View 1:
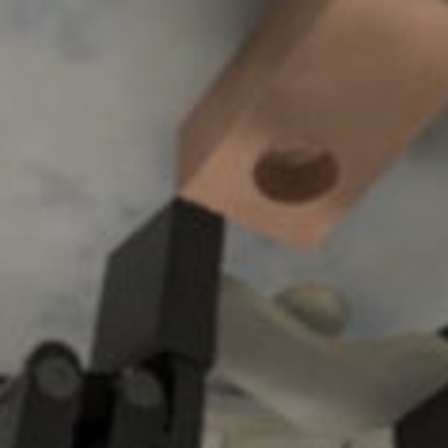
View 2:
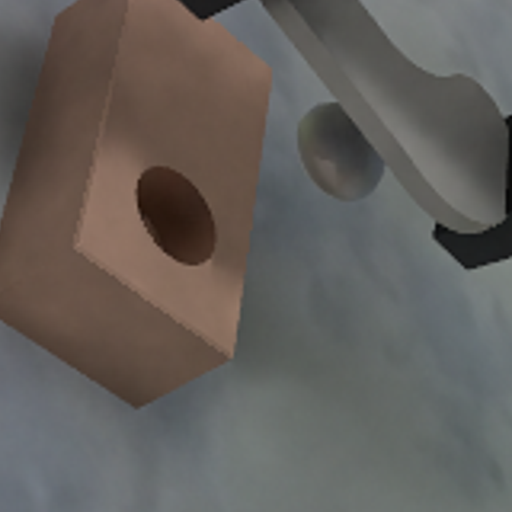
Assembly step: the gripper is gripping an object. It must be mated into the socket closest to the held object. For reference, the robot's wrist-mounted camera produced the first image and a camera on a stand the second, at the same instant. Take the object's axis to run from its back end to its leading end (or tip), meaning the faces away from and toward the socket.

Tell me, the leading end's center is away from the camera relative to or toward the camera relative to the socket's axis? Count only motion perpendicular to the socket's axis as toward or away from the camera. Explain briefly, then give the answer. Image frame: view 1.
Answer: View 1: leading end at [306, 297], socket at [295, 173]
View 2: leading end at [317, 164], socket at [176, 215]
Let g be the gap along the axis, d the offset away from view 1's camera, and s the offset to the right in view 1
s ≈ -0.3 mm
In view 1 it looks 18.6 mm out along the axis: 0.7 g + 0.72 d = 18.6
In view 2 it looks 17.5 mm out along the axis: 0.81 g - 0.19 d + 0.56 s = 17.5
Solving: g = 22.7 mm, d = 3.8 mm
Answer: away
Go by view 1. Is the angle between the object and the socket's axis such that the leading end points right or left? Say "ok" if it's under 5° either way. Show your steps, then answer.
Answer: Leading end at [306, 297]
10 mm back along its center line: [312, 351]
If it were straight, that would be at [311, 351]
The difference has a component of 0.6 px right
At about 7.05 px/mm, that's 0.6 / 7.05 = 0.1 mm
Its back end leans asin(0.1 / 10) = 1° that way, so its leading end points left
Answer: ok
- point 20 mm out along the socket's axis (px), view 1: [304, 266]
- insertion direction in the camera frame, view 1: [-0.06, -0.58, 0.81]
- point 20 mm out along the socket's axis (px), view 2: [291, 147]
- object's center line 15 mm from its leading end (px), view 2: [413, 110]
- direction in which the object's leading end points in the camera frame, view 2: [-0.77, 0.41, 0.48]
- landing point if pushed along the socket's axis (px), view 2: [185, 242]
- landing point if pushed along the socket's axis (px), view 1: [295, 190]
